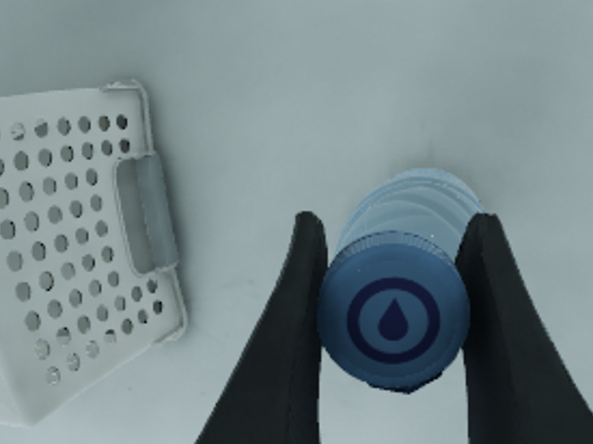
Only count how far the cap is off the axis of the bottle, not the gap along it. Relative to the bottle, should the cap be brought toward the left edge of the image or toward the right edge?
It should be brought toward the right edge.
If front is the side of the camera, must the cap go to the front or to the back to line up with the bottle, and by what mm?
To the back, 13.2 mm.
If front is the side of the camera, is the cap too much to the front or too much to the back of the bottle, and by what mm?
Too much to the front, 13.2 mm.
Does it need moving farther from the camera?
Yes.
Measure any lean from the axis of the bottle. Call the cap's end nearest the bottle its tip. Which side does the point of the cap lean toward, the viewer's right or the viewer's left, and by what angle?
The viewer's left, 7°
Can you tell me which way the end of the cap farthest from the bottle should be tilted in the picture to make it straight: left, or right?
Left
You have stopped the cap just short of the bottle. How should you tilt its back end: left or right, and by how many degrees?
Left, 7°
